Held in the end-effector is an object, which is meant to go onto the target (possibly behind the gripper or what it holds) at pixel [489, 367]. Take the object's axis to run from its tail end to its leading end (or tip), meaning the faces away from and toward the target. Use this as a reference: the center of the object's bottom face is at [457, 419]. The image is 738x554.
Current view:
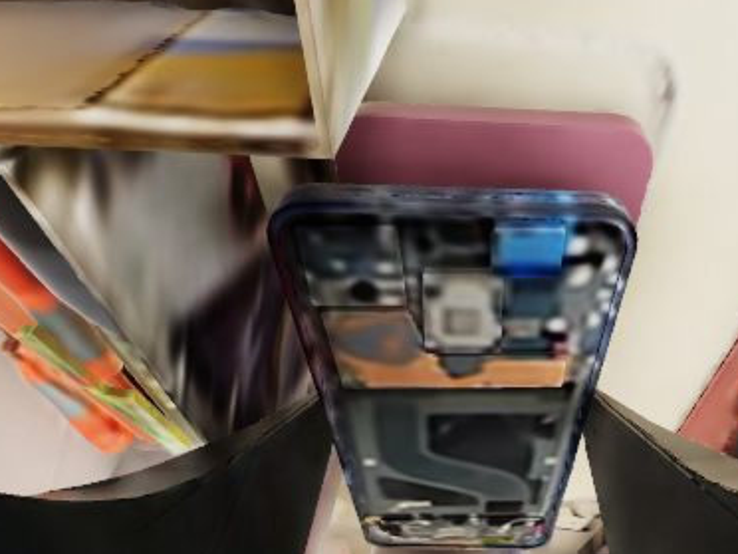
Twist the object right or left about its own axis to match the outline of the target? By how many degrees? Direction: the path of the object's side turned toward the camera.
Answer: 0 deg

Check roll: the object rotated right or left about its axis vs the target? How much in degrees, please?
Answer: 0 deg

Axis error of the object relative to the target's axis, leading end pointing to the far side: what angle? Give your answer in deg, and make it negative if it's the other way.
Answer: 3

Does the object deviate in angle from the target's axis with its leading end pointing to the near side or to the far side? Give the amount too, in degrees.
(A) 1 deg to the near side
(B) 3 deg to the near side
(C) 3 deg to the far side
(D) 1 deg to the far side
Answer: C

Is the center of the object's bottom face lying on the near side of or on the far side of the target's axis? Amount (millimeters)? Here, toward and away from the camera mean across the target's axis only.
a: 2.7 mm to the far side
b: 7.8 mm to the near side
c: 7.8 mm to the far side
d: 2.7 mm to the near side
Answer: c

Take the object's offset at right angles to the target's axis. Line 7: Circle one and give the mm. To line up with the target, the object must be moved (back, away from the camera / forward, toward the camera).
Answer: Forward, toward the camera, 7.8 mm

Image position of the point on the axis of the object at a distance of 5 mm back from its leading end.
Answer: [457, 433]

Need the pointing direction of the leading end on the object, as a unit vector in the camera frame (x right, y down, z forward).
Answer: [-0.02, -0.70, 0.71]

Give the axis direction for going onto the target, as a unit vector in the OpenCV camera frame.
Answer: [0.05, -0.73, 0.68]

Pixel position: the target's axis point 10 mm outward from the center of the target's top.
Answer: [487, 393]

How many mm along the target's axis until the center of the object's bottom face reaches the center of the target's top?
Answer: 15.1 mm

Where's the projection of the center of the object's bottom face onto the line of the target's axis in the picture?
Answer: [487, 407]

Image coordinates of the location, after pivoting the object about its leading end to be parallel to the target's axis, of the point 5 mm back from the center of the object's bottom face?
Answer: [456, 434]
